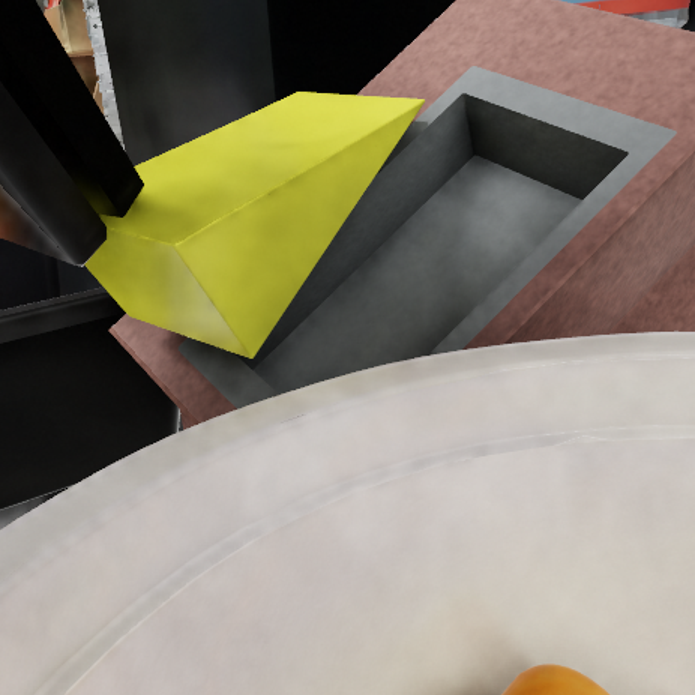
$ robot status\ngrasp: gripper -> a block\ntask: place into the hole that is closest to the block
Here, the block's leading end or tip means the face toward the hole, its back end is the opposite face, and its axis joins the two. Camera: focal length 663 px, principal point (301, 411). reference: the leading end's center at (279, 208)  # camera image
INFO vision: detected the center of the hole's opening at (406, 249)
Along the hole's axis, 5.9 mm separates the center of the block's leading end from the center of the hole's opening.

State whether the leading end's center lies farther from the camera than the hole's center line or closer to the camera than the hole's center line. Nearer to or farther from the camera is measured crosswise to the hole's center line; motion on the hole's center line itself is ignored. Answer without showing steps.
farther

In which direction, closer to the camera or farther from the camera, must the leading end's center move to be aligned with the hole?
closer

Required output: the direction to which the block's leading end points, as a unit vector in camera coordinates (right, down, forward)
[0.33, 0.50, 0.80]

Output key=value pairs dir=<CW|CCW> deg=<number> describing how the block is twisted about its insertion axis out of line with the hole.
dir=CCW deg=18

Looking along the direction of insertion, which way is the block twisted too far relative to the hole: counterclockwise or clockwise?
counterclockwise

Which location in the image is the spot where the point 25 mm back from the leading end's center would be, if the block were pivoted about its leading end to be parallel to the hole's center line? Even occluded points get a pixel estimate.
(215, 94)

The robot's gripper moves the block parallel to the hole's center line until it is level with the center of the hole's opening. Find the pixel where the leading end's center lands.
(291, 230)

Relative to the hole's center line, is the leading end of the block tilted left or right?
left

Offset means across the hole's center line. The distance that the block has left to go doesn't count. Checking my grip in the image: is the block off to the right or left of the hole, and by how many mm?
Left, 17.3 mm

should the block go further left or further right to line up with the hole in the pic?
further right

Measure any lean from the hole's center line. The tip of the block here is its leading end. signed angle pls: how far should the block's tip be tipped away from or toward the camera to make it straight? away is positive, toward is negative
+2°

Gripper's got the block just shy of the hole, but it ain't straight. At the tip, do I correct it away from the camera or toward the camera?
Away

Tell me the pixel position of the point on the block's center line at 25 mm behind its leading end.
(220, 88)
